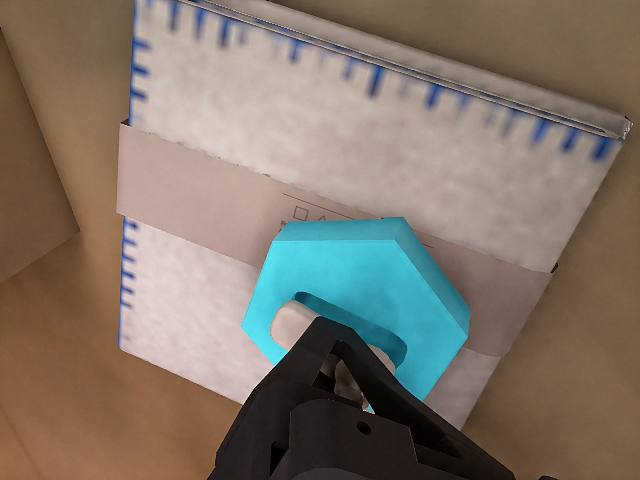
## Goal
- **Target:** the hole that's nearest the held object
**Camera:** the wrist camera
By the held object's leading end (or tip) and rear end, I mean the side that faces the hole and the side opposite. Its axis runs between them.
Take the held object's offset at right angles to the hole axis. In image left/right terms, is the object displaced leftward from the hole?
Yes

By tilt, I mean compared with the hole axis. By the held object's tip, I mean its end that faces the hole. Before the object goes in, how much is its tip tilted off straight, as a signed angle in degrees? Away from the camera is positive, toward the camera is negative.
+3.0°

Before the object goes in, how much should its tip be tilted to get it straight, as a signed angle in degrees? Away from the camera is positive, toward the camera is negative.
-3.0°

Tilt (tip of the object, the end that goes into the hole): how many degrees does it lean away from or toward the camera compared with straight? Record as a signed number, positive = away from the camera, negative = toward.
3.0°

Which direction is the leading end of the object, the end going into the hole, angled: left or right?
right

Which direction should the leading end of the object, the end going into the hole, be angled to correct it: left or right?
left

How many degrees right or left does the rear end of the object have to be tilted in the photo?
7.8° right.
